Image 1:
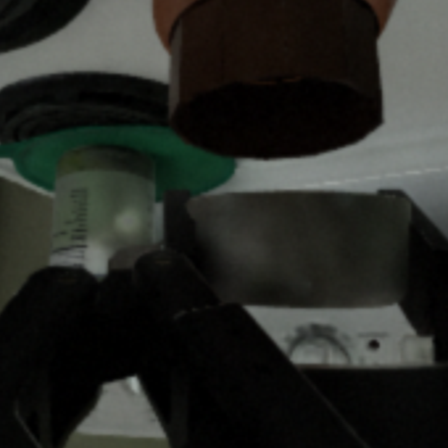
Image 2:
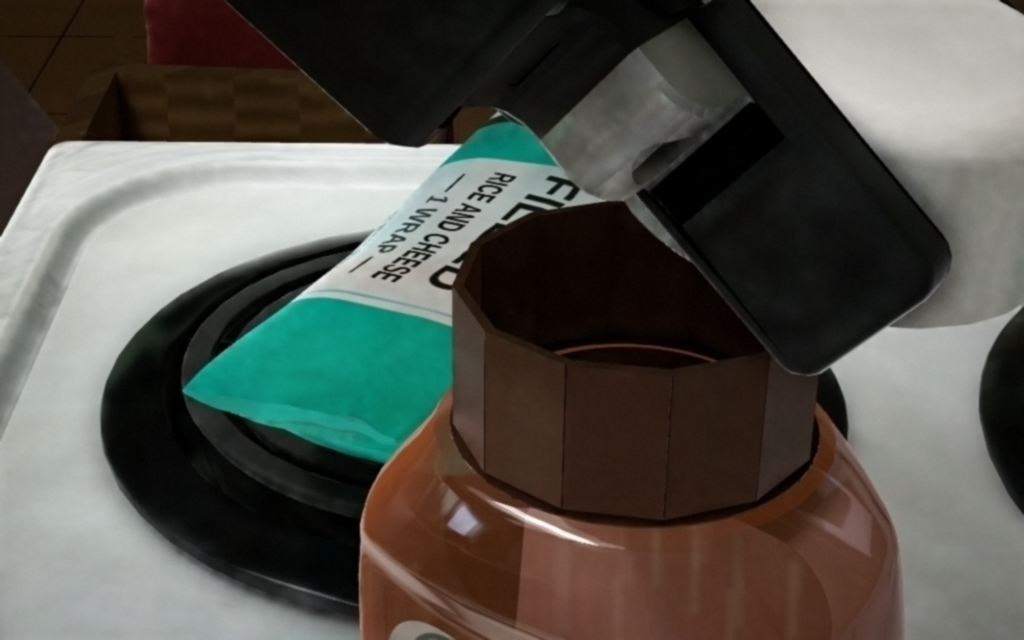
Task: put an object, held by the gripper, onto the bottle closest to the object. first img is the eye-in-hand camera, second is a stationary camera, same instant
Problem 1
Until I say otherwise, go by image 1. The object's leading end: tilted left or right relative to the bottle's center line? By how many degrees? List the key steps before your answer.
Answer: Leading end at (294, 203)
20 mm back along its center line: (295, 284)
If it were straight, that would be at (297, 284)
The difference has a component of 1.9 px left
At about 4.22 px/mm, that's 1.9 / 4.22 = 0.5 mm
Its rear end leans asin(0.5 / 20) = 1° that way, so its leading end points right
Answer: Right, 1°
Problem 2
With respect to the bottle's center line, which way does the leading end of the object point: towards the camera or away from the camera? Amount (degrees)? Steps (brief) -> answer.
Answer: If it were straight, the object would be seen about 74° from end-on
It's seen about 84° from end-on
Its rear end leans 84 - 74 = 10° away from the camera, so its leading end points towards the camera
Answer: Towards, 10°
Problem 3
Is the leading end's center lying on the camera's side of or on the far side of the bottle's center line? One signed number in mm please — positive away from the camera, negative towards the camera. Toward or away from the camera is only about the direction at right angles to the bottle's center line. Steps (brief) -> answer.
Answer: Image 1: leading end at (294, 203), bottle at (275, 124)
Image 2: leading end at (826, 203), bottle at (641, 278)
Let g be the gap along the axis, d the offset away from image 1's camera, and s the offset to the right in image 1
s ≈ 3.9 mm
In image 1 it looks 19.8 mm out along the axis: 0.92 g + 0.4 d - 0.01 s = 19.8
In image 2 it looks 22.0 mm across the axis (right is positive): 0.97 d + 0.23 s = 22.0
Solving: g = 12.1 mm, d = 21.8 mm
Answer: 21.8
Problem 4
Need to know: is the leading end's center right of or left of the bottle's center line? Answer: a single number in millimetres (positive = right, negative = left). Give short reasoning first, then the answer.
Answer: Leading end at (294, 203), bottle at (275, 124)
Gap along the axis ≈ 12.1 mm
Pushed straight on, it lands at (292, 157)
Its miss has a component of 16.3 px right
Scale that way ≈ 4.22 px/mm
Offset = 16.3 / 4.22 = 3.9 mm
Answer: 3.9
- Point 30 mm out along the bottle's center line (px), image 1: (279, 257)
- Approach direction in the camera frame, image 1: [0.02, -0.94, 0.35]
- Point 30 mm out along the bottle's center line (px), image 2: (652, 55)
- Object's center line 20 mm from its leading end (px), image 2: (872, 56)
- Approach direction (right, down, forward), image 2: [-0.01, 0.87, 0.48]
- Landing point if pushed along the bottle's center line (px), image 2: (817, 291)
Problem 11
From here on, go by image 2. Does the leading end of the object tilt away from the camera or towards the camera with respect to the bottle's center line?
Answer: Away
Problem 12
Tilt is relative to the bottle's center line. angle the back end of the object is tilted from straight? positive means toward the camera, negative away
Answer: +3°
